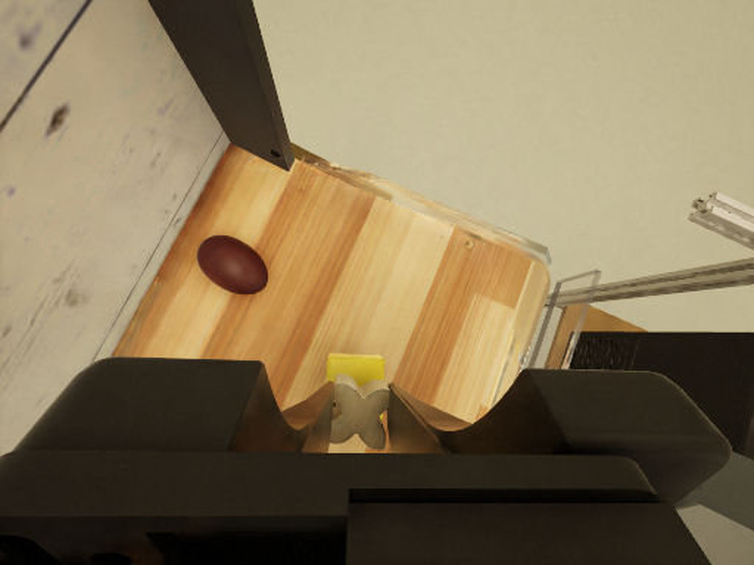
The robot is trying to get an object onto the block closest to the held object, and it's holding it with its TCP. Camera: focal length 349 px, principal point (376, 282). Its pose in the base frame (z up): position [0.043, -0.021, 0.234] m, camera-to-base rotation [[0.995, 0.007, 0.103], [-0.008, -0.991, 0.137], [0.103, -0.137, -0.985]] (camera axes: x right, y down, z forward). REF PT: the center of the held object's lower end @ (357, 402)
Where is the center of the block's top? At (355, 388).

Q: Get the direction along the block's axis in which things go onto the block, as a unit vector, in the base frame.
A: [0.00, 0.00, -1.00]
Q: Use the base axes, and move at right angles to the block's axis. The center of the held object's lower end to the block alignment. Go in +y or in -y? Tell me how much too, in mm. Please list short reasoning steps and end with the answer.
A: Move right ≈ -1.0 mm, along [1.00, -0.01, 0.00]
Move down in the image ≈ -5.9 mm, along [-0.01, -1.00, 0.00]
y: -1.0 × -0.01 + -5.9 × -1.0 = 5.9 mm
Answer: 5.9 mm +y
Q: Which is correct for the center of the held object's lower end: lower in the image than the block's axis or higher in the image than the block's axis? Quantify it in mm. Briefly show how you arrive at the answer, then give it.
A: Leading end at (357, 402), block at (355, 388)
Gap along the axis ≈ 3.0 mm
Pushed straight on, it lands at (357, 401)
Its miss has a component of 12.6 px down in the image
Scale that way ≈ 2.14 px/mm
Offset = 12.6 / 2.14 = 5.9 mm
Answer: 5.9 mm lower
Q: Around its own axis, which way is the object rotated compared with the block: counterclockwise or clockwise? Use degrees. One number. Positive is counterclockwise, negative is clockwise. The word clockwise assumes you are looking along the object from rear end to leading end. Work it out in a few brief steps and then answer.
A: Across its leading end, its midline runs from (331, 398) to (382, 406)
Matched to the block, that would run from (331, 401) to (383, 402)
So it's rolled about 7° clockwise
Answer: -7
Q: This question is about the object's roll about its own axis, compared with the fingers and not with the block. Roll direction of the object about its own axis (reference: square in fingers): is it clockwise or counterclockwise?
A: Clockwise
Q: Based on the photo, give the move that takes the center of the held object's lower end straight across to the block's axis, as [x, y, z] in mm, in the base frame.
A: [-0.9, 5.9, 0.0]
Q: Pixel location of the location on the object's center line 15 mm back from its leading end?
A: (358, 410)
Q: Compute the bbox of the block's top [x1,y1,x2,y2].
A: [324, 356, 385, 420]
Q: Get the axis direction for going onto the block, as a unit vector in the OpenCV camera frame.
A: [-0.10, 0.14, 0.99]
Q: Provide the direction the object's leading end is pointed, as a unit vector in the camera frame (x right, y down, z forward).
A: [-0.09, 0.12, 0.99]
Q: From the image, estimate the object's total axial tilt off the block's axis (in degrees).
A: 1
